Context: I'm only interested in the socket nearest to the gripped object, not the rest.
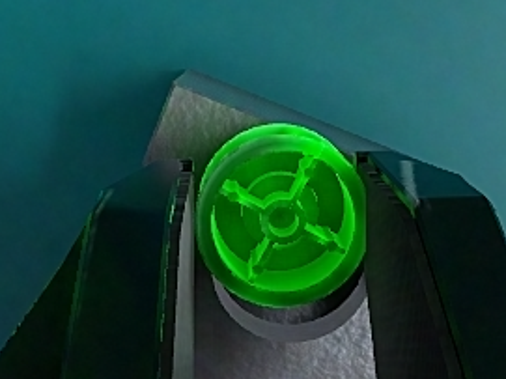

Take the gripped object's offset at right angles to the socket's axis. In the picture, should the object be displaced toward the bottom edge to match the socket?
Yes

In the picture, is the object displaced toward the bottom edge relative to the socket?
No

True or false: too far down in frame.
False

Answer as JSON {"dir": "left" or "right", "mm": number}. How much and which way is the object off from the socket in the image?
{"dir": "left", "mm": 2.1}

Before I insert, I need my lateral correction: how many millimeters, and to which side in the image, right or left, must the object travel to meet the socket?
2.1 mm, right
